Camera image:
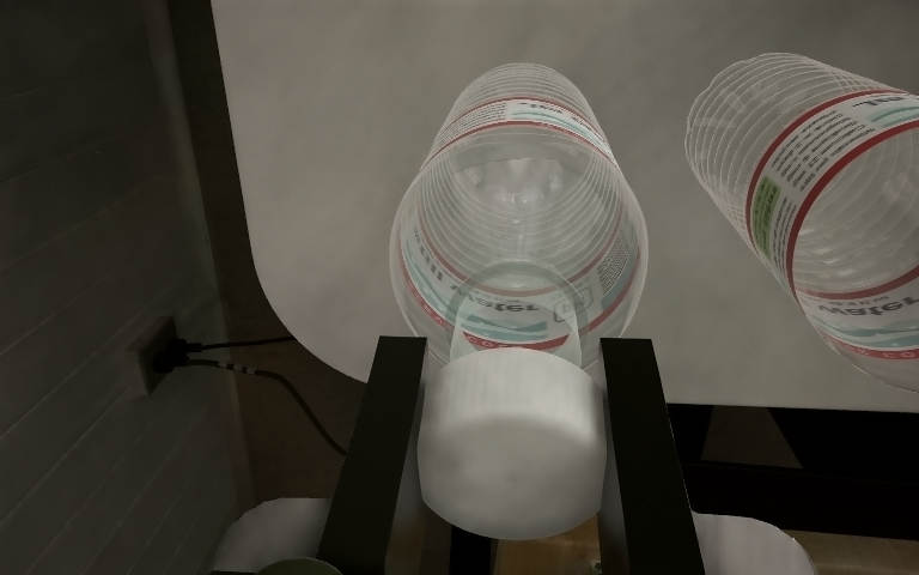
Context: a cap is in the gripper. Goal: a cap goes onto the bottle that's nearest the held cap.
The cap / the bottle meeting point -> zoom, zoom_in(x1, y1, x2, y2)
zoom_in(250, 145, 680, 575)
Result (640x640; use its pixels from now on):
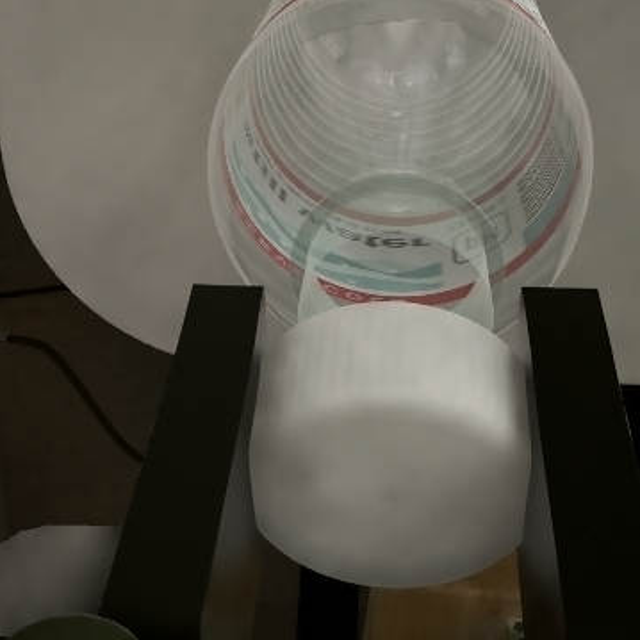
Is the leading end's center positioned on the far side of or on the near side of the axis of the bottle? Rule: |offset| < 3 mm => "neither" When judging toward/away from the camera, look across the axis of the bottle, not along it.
near side
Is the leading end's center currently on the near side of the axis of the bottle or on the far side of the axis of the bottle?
near side
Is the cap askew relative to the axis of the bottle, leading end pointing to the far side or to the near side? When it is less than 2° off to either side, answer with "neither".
near side
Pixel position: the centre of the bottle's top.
(395, 275)
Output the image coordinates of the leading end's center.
(390, 409)
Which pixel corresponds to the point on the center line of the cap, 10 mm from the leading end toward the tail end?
(388, 492)
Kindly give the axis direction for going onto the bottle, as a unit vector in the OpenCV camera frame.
[0.09, -0.42, 0.90]
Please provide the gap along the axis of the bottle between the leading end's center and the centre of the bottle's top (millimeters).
36.5 mm
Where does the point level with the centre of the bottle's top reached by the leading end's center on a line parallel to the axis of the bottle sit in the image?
(396, 240)
